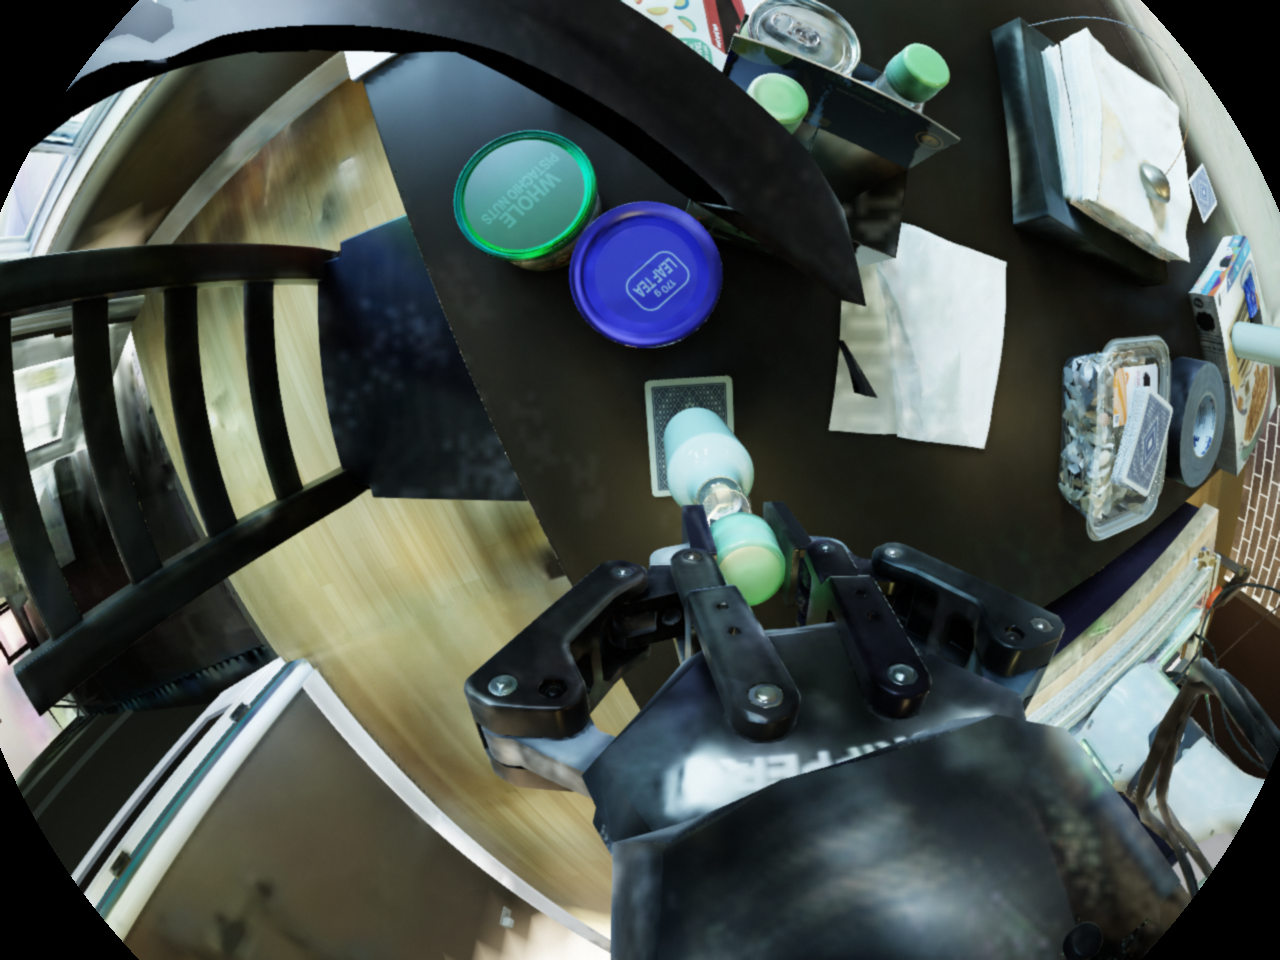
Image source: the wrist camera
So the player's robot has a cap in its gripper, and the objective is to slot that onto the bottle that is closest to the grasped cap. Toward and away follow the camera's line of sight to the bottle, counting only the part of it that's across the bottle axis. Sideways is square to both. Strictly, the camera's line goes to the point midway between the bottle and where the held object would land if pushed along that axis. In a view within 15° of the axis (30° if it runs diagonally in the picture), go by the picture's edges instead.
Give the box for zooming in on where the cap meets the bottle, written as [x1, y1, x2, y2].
[640, 450, 800, 610]
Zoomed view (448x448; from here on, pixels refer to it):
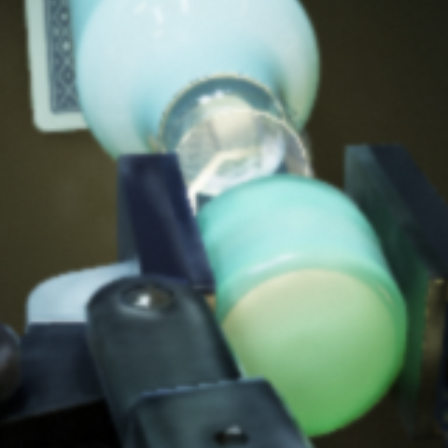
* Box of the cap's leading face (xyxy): [171, 172, 375, 358]
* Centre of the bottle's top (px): (252,208)
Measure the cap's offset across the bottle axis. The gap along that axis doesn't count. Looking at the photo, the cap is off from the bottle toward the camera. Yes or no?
Yes
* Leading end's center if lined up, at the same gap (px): (291,309)
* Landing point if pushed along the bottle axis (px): (237,172)
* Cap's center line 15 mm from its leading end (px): (296,328)
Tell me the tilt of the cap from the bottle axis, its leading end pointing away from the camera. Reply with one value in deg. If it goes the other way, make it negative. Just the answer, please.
-1
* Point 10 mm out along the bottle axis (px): (262,236)
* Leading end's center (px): (274,268)
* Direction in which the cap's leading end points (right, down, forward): [0.02, -0.32, 0.95]
